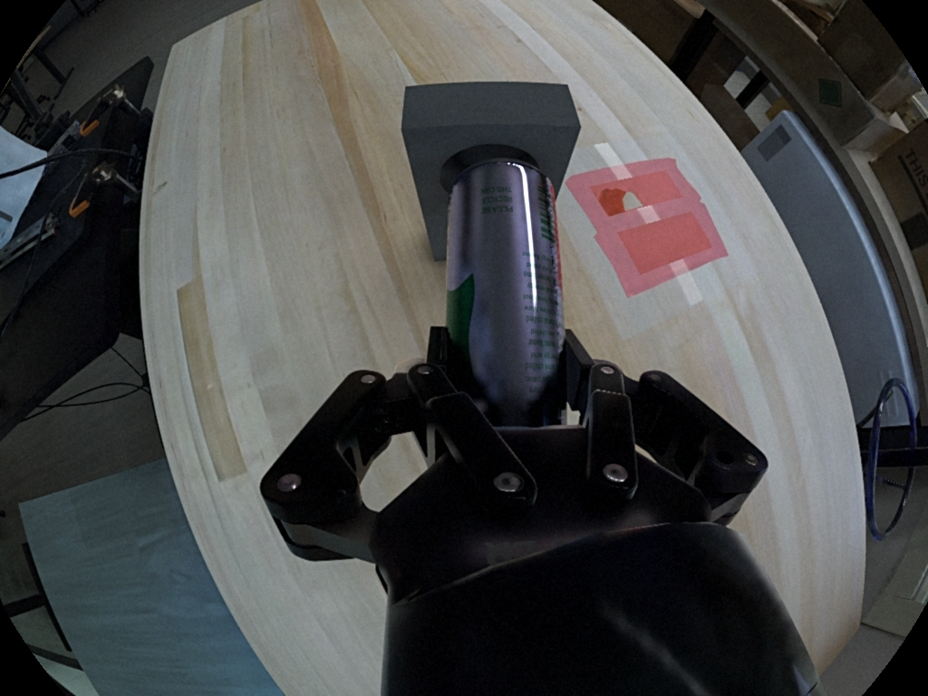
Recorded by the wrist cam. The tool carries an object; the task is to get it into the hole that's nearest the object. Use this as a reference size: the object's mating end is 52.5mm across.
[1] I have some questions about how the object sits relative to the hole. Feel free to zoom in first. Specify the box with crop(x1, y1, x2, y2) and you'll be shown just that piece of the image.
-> crop(270, 60, 760, 550)
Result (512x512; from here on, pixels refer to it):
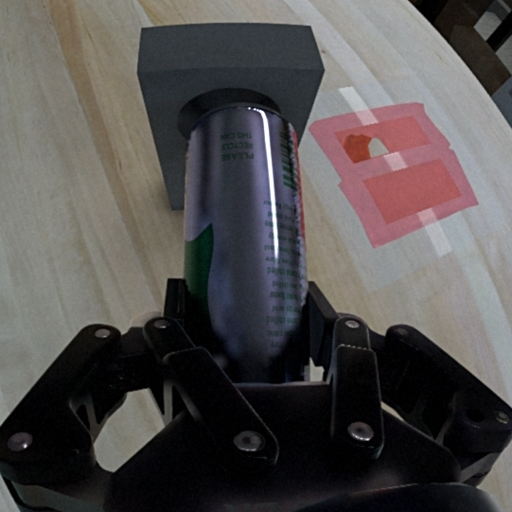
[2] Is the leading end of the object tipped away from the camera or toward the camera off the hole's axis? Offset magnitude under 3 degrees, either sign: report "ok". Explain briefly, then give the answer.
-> If it were straight, the object would be seen about 54° from end-on
It's seen about 54° from end-on
Its back end leans 54 - 54 = 0°
Answer: ok
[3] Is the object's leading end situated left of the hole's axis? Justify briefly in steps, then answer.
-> Leading end at (241, 129), hole at (229, 122)
Gap along the axis ≈ 10.5 mm
Pushed straight in, it lands at (239, 113)
Its miss has a component of 10.7 px right
Scale that way ≈ 1.97 px/mm
Offset = 10.7 / 1.97 = 5.4 mm
Answer: no
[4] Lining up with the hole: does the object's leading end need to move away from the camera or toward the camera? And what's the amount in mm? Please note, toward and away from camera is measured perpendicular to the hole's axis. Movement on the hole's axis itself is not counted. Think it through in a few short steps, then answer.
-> Leading end at (241, 129), hole at (229, 122)
Gap along the axis ≈ 10.5 mm
Pushed straight in, it lands at (239, 113)
Its miss has a component of 8.3 px toward the camera
Scale that way ≈ 1.17 px/mm
Offset = 8.3 / 1.17 = 7.1 mm
Answer: away, 7.1 mm
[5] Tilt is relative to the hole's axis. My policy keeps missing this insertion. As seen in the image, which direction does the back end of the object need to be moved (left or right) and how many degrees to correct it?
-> Right, 3 degrees
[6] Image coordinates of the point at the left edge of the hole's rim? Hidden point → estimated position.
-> (177, 127)
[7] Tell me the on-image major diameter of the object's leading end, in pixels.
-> 93 px
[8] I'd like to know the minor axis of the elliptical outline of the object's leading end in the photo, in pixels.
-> 52 px
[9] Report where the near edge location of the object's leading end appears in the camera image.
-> (239, 100)
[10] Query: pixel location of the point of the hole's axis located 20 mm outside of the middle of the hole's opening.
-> (232, 153)
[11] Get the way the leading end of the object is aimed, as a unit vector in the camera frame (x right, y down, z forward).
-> [0.01, -0.99, 0.17]
